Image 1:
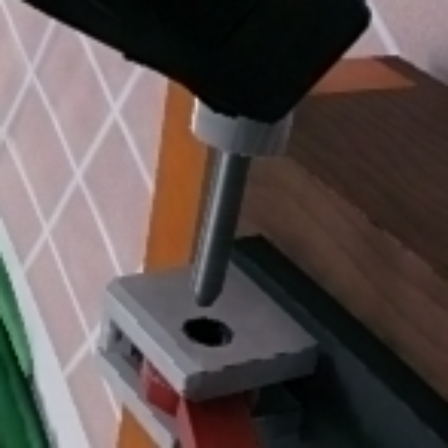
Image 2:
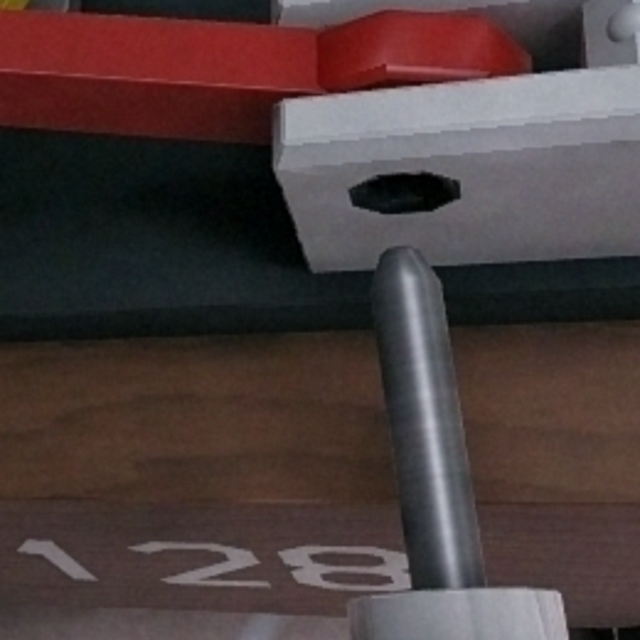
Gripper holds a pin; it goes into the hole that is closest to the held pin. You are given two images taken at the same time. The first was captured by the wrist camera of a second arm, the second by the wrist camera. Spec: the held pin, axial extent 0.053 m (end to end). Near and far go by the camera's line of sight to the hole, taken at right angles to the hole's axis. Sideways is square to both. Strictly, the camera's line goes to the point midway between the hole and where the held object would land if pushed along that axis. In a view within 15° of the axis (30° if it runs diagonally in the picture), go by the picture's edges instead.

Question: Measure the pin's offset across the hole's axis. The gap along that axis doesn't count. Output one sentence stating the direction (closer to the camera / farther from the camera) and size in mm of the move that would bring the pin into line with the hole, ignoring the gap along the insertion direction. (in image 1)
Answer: Move it 2 mm farther from the camera.
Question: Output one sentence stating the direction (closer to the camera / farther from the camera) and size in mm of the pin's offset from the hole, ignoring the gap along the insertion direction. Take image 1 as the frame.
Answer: The pin is 2 mm closer to the camera.
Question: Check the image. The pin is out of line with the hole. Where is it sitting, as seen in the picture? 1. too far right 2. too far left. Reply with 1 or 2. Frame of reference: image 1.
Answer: 2
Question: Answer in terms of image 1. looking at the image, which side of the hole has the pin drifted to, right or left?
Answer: left
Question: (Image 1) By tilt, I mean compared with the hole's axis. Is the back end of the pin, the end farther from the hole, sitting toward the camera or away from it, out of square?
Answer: Away from it
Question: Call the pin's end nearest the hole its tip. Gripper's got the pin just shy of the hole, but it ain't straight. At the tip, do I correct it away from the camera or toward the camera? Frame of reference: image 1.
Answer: Away
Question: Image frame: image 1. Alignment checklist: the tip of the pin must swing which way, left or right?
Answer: right
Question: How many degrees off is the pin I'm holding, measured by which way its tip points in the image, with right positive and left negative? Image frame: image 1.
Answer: -2°
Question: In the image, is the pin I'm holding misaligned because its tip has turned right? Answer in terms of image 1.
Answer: No
